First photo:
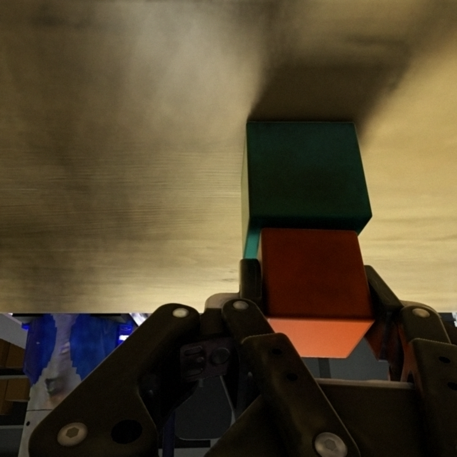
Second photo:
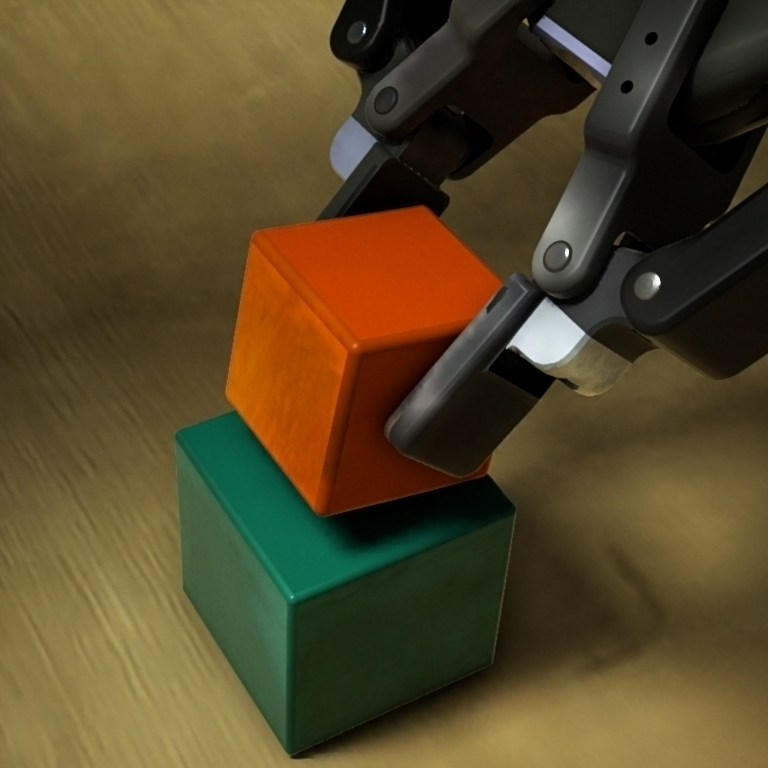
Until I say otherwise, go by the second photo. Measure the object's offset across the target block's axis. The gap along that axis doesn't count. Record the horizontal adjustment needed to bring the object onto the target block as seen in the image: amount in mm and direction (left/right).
1.9 mm left

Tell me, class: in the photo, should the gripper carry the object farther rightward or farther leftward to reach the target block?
It should carry it farther leftward.

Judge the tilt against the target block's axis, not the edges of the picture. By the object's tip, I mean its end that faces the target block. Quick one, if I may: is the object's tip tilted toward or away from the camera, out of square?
Toward

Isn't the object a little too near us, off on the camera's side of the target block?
No

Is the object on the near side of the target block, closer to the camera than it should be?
No

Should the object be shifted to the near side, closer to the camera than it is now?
Yes

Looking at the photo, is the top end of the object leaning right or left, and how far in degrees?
Right, 8°

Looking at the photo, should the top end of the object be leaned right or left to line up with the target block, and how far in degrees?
Left, 8°
